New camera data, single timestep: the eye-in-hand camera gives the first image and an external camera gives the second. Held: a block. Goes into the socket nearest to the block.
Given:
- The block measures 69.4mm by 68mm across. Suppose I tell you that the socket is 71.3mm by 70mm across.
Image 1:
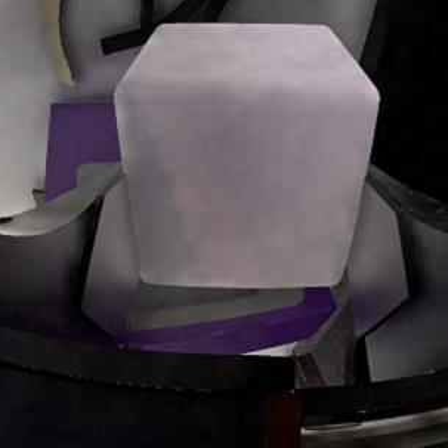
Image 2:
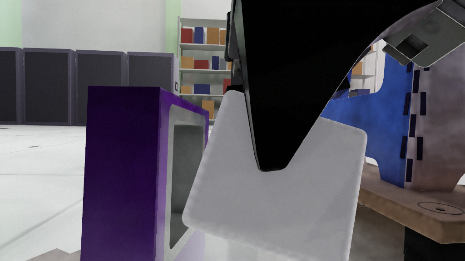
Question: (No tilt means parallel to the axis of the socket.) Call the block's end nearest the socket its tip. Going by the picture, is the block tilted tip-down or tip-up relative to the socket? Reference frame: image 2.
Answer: tip-up

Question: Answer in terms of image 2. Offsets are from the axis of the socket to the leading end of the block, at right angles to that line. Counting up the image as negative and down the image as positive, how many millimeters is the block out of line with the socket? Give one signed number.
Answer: -8.8 mm

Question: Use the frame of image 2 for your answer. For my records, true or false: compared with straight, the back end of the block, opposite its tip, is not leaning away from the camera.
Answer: False

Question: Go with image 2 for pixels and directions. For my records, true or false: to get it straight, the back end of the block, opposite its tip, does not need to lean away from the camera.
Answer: True

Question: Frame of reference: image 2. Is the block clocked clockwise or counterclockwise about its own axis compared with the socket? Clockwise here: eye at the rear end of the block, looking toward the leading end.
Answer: Clockwise

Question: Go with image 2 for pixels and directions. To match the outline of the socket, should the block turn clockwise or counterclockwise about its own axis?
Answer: Counterclockwise

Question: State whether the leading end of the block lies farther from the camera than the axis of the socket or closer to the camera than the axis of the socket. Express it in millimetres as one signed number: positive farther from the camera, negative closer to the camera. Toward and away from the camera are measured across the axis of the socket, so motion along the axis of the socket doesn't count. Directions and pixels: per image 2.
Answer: -22.2

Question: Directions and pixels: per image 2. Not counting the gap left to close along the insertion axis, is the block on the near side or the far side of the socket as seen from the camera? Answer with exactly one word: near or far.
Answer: near
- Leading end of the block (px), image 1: (241, 227)
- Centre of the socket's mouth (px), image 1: (180, 231)
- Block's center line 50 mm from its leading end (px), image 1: (244, 114)
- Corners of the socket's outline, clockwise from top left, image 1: (93, 175), (238, 165), (283, 289), (103, 314)
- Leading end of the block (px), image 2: (206, 162)
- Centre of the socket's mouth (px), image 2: (189, 175)
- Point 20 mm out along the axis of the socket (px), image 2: (219, 177)
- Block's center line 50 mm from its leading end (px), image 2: (289, 188)
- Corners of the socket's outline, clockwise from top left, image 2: (174, 119), (203, 125), (200, 213), (169, 252)
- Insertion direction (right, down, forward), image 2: [-0.99, -0.03, 0.11]
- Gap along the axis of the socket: 15.2 mm
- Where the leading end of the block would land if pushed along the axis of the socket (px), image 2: (180, 161)
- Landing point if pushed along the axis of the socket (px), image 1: (234, 247)

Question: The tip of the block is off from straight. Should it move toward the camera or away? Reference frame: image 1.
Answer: away

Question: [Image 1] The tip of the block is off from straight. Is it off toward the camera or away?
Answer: toward
